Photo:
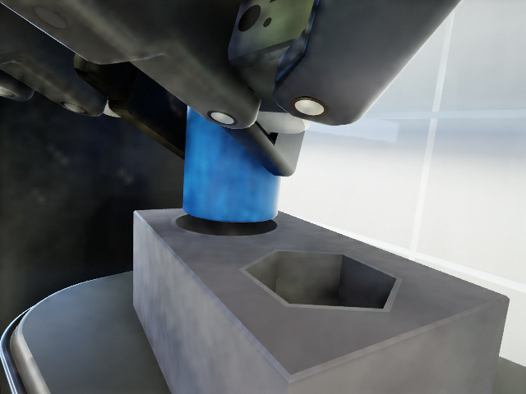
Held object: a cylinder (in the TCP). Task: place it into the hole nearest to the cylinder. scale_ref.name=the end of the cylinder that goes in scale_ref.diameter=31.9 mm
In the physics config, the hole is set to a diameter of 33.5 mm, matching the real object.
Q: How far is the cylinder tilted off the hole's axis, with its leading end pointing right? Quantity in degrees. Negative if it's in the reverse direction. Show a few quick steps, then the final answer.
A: Leading end at (230, 211)
20 mm back along its center line: (234, 152)
If it were straight, that would be at (233, 152)
The difference has a component of 0.8 px right
At about 3.07 px/mm, that's 0.8 / 3.07 = 0.3 mm
Its top leans asin(0.3 / 20) = 1° that way, so its leading end points left
Answer: -1
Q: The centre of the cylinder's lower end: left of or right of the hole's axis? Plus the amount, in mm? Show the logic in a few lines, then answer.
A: Leading end at (230, 211), hole at (227, 222)
Gap along the axis ≈ 3.2 mm
Pushed straight in, it lands at (230, 220)
Its miss has a component of 3.0 px right
Scale that way ≈ 3.0 px/mm
Offset = 3.0 / 3.0 = 1.0 mm
Answer: right, 1.0 mm
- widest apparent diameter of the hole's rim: 102 px
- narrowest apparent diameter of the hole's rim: 24 px
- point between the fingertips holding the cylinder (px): (241, 138)
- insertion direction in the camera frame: [-0.07, 0.98, 0.16]
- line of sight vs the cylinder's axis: 78 deg
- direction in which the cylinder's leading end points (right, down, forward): [-0.08, 0.98, 0.16]
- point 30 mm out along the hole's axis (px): (231, 130)
